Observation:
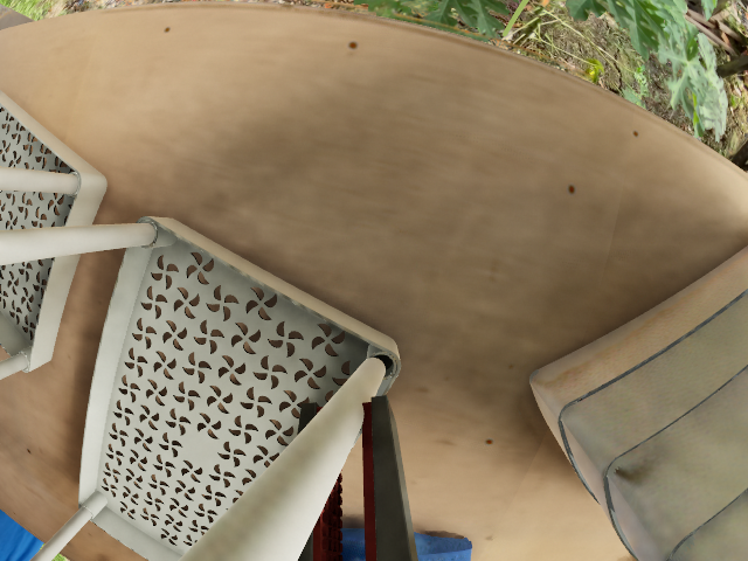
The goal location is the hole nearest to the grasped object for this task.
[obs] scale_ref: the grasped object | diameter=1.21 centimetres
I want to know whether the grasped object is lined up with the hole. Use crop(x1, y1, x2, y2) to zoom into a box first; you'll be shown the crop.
crop(310, 320, 430, 440)
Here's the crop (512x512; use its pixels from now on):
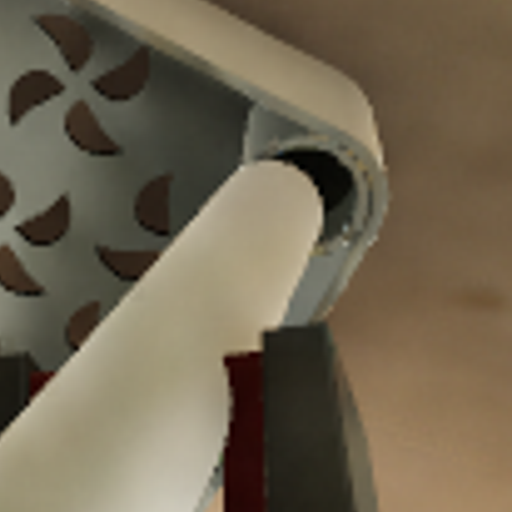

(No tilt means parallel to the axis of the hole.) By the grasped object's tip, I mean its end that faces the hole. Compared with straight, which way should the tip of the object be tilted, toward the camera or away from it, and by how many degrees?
Toward the camera, 11.1°

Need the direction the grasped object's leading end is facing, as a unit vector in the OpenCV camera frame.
[0.11, 0.05, 0.99]

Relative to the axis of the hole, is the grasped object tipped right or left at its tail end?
left

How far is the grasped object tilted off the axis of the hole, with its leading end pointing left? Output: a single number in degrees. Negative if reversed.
-5.3

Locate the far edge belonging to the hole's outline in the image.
(301, 245)

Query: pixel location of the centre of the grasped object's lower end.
(270, 212)

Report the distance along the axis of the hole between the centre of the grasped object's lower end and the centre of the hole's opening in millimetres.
9.6 mm

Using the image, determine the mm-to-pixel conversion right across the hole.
8.3

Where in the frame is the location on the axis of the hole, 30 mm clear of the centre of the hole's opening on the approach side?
(301, 302)

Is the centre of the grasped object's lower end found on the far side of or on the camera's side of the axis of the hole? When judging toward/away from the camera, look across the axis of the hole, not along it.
camera's side

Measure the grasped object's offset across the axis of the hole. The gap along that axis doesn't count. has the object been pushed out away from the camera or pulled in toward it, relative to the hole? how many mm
pulled in toward the camera, 1.7 mm

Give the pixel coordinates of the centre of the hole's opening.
(304, 197)

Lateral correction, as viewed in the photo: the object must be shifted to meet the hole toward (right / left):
Right

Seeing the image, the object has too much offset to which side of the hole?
The left

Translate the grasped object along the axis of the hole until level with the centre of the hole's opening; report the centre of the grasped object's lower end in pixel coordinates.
(272, 182)
